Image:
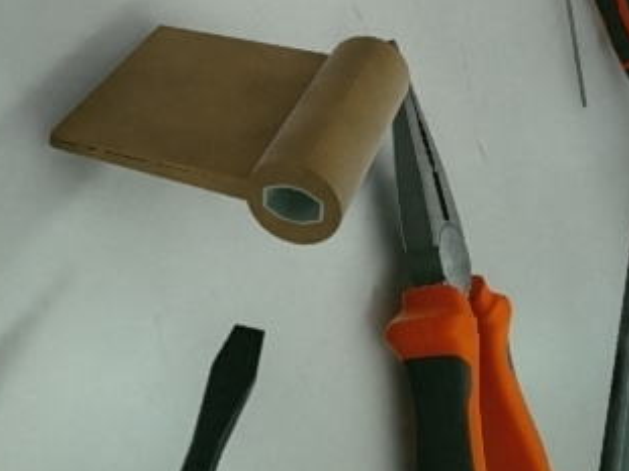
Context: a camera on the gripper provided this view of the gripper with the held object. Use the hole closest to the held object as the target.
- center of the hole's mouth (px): (292, 204)
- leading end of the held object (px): (250, 328)
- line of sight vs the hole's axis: 42°
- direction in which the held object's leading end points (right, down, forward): [0.28, -0.59, 0.75]
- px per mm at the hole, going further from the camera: 4.8
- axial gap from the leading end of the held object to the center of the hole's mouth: 14.5 mm
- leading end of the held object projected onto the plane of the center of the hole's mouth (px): (282, 269)

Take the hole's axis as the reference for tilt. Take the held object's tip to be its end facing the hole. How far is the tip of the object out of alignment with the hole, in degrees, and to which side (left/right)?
7 degrees, left

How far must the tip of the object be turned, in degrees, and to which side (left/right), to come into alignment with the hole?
7 degrees, right

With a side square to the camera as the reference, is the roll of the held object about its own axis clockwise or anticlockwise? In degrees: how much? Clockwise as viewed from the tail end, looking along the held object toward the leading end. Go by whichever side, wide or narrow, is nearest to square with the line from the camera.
12° anticlockwise

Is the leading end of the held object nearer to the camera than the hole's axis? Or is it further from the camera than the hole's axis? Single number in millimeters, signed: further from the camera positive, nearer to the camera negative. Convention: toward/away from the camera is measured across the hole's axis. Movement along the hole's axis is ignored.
13.8
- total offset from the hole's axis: 14.3 mm
